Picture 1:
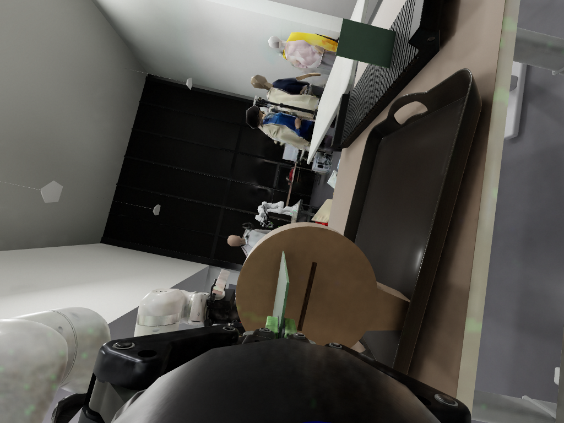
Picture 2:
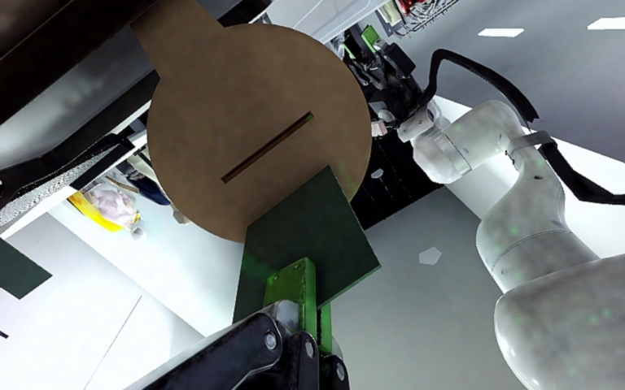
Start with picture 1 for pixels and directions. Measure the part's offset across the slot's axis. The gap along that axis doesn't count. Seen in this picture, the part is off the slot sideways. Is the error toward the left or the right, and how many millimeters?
Toward the left, 31.2 mm
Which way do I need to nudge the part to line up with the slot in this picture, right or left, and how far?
Right, 31.2 mm
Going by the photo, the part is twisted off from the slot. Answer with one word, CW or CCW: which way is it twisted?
CCW
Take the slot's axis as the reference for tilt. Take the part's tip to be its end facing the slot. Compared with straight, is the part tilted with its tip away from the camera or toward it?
It's tilted with its tip away from the camera.
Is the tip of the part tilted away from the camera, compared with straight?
Yes
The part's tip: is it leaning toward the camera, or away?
away
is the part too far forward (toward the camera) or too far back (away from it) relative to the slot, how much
too far forward, 21.9 mm
